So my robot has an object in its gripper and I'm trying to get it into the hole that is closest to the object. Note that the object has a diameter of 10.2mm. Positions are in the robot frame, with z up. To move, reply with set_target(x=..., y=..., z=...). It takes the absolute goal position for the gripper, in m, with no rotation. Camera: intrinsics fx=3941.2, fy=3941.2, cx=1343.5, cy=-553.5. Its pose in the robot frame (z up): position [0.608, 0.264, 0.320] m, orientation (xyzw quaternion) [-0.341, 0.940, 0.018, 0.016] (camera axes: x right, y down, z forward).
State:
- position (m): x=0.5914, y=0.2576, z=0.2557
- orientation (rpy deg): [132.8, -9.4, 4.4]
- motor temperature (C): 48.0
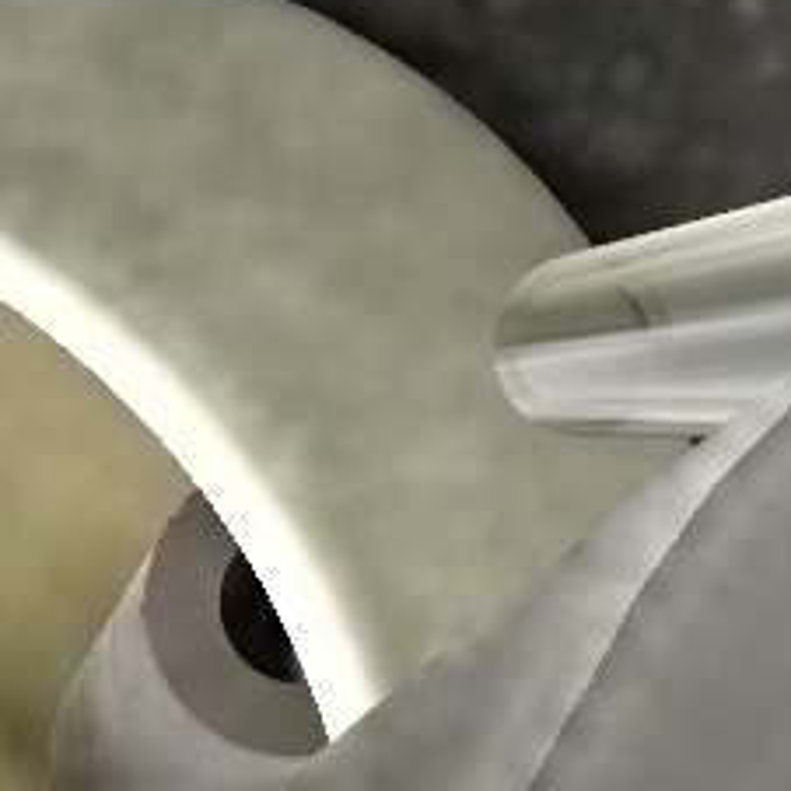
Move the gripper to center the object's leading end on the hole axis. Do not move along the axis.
set_target(x=0.5957, y=0.2581, z=0.2562)
